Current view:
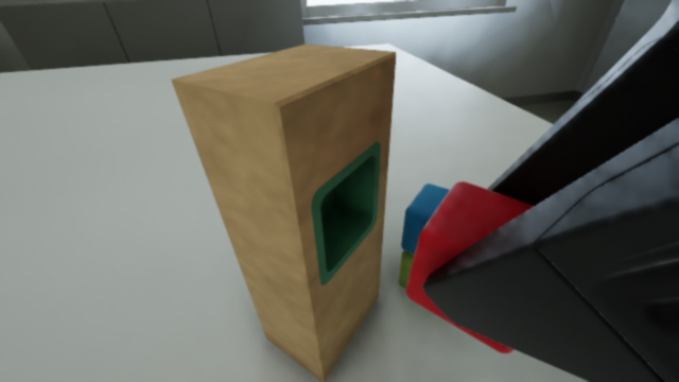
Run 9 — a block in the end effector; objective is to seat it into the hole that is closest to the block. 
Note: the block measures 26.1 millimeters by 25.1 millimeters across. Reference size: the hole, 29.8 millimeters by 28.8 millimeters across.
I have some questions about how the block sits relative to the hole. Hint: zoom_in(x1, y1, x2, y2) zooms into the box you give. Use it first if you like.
zoom_in(240, 80, 490, 330)
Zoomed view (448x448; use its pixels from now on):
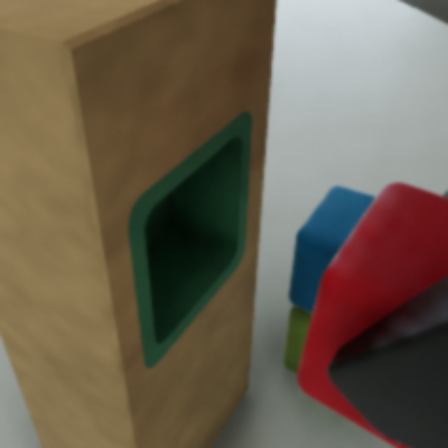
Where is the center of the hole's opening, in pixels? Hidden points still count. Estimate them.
(199,239)
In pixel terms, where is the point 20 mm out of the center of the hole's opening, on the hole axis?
(307,283)
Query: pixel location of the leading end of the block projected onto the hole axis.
(336,295)
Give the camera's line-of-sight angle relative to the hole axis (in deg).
66
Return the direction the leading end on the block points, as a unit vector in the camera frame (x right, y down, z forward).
[-0.81, -0.37, 0.46]
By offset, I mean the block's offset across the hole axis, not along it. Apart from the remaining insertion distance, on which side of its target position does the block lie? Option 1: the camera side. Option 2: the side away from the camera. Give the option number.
1
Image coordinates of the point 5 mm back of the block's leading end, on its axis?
(371,297)
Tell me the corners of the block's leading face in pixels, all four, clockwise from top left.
(388,172), (351,286), (289,389), (317,273)
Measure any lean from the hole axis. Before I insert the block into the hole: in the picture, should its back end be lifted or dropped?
Lifted
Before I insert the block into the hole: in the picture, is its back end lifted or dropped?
Dropped
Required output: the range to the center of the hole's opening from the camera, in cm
9.0 cm
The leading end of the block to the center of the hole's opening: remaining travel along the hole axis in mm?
24.6 mm
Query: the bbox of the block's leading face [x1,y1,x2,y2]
[289, 172, 388, 389]
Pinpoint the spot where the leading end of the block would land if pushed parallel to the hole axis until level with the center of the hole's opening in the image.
(197,226)
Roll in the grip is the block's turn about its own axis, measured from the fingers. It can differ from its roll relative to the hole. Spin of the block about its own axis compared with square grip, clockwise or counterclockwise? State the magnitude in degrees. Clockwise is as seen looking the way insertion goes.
2 degrees counterclockwise
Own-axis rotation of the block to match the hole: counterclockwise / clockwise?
Clockwise
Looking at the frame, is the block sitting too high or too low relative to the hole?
Too high
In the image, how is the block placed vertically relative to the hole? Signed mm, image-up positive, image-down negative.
+2.0 mm
